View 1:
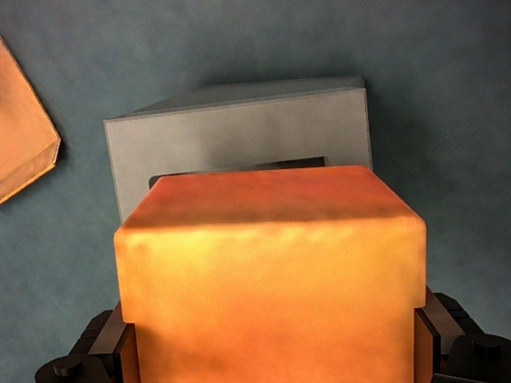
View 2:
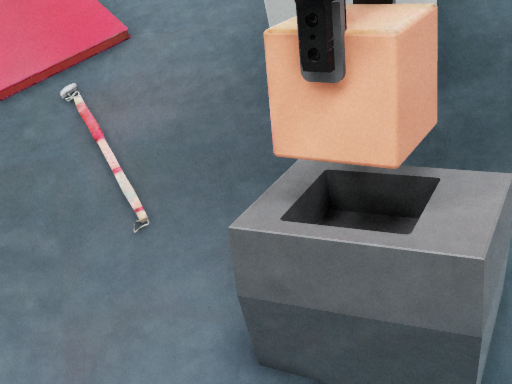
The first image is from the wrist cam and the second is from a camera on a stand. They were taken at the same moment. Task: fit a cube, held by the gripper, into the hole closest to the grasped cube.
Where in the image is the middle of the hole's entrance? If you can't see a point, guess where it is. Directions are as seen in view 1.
[250, 252]
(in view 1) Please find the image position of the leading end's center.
[268, 267]
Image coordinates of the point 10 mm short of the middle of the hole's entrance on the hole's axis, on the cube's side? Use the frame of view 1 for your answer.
[250, 260]
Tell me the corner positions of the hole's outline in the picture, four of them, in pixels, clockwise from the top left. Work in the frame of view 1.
[147, 176], [332, 154], [347, 323], [174, 343]
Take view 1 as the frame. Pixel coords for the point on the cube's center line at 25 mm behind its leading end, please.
[271, 295]
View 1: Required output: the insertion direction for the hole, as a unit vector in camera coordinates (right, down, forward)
[0.00, -0.20, 0.98]
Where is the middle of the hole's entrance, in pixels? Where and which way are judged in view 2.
[362, 198]
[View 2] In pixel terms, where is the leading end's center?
[357, 140]
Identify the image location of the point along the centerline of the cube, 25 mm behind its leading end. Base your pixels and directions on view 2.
[355, 95]
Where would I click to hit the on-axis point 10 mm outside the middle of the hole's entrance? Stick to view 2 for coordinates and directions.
[362, 181]
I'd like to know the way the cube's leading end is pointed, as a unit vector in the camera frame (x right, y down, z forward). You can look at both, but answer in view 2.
[0.10, 0.91, 0.41]
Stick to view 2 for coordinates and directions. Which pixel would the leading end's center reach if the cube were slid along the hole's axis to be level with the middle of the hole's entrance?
[360, 192]
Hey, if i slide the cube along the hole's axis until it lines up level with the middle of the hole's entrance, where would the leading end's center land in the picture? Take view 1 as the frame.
[266, 241]
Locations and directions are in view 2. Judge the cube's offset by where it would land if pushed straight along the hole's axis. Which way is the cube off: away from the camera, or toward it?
away
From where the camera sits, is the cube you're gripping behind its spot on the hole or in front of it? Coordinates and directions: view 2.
Behind
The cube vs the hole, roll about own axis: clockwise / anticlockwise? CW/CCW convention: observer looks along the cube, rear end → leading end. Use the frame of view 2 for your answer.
Clockwise
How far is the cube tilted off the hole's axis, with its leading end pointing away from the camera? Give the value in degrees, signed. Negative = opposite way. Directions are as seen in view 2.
0
